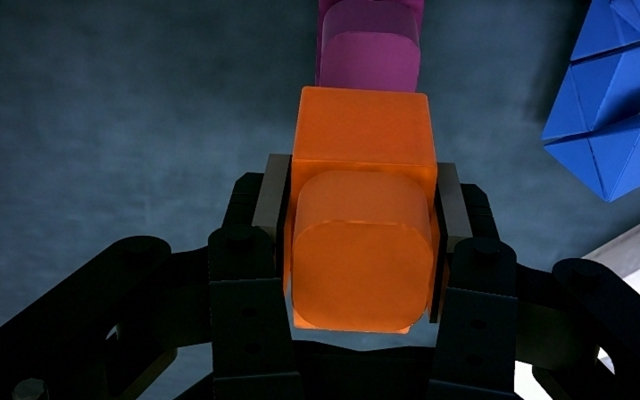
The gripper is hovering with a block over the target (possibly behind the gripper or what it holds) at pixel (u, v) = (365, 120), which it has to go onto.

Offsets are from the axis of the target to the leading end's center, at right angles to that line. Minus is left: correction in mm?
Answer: 2.6 mm
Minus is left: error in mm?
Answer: -2.6 mm
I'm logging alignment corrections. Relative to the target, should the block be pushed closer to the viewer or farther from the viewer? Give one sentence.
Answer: It should be pushed farther from the viewer.
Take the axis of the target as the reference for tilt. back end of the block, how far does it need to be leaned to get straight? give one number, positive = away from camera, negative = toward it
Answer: +9°
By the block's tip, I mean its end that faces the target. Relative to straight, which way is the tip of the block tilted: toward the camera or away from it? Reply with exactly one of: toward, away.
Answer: away
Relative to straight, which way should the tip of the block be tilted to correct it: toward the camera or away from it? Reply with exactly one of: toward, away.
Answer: toward
